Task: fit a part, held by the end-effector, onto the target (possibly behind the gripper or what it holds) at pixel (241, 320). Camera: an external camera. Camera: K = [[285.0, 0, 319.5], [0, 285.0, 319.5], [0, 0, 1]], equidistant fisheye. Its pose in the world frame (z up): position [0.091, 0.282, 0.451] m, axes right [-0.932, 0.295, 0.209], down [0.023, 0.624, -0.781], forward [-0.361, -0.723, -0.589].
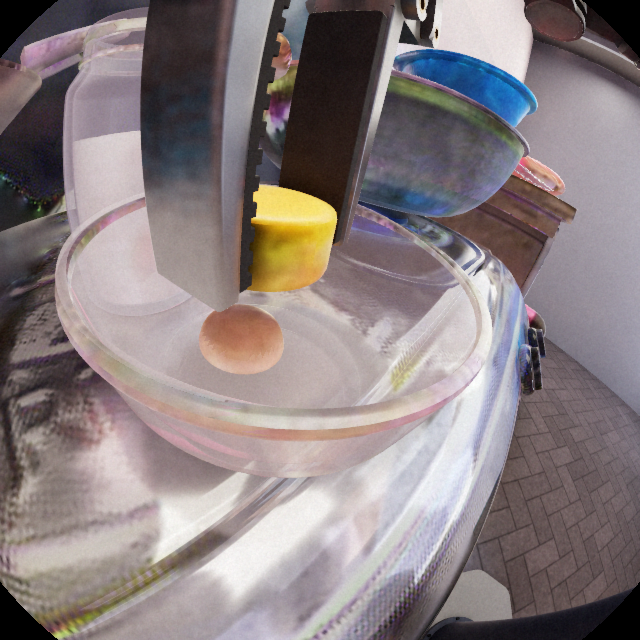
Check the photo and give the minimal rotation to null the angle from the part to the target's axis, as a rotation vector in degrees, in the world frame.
[0, 0, 0]
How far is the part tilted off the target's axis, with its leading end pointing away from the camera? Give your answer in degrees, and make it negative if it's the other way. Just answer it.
0
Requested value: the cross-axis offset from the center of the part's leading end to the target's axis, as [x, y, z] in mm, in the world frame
[3.6, 0.0, 0.0]
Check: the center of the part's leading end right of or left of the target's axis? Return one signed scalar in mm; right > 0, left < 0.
4
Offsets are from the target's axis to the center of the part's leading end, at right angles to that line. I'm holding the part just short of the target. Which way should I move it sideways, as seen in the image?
Left.
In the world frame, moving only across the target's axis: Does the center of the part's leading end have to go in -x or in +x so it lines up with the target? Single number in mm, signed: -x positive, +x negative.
-4
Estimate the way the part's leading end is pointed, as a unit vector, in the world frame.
[0.01, -0.01, -1.00]
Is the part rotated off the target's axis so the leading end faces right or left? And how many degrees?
0°
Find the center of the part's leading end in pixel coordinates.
(261, 256)
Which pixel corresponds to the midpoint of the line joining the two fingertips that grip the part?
(265, 245)
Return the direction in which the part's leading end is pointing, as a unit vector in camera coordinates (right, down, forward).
[-0.22, 0.78, 0.59]
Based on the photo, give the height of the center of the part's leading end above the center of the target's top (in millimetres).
19
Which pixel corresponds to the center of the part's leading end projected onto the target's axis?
(246, 256)
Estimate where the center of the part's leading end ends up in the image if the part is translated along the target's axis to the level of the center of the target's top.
(254, 320)
